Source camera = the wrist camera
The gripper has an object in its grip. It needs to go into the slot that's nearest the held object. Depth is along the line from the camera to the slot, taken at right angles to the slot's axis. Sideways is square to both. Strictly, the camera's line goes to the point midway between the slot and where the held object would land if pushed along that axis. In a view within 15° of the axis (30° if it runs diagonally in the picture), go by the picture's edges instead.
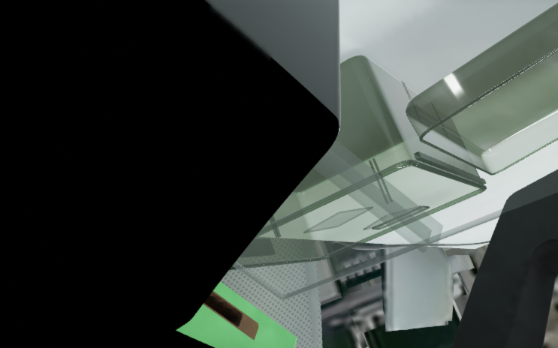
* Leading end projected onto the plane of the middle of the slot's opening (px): (167, 269)
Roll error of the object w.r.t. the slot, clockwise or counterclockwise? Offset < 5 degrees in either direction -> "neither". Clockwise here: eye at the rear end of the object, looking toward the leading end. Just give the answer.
neither
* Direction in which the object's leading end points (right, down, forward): [-0.52, 0.36, 0.78]
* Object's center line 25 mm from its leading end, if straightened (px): (267, 206)
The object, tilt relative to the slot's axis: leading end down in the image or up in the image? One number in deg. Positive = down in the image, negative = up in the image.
0
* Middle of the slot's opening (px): (167, 268)
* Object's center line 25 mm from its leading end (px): (256, 213)
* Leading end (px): (206, 245)
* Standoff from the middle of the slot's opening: 19.3 mm
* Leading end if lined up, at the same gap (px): (206, 243)
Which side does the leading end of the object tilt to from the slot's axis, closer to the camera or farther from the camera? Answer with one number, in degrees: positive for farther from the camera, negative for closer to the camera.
9
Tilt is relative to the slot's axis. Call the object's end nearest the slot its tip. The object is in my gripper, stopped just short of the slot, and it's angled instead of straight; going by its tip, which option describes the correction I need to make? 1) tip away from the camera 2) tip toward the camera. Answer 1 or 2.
2
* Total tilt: 9 degrees
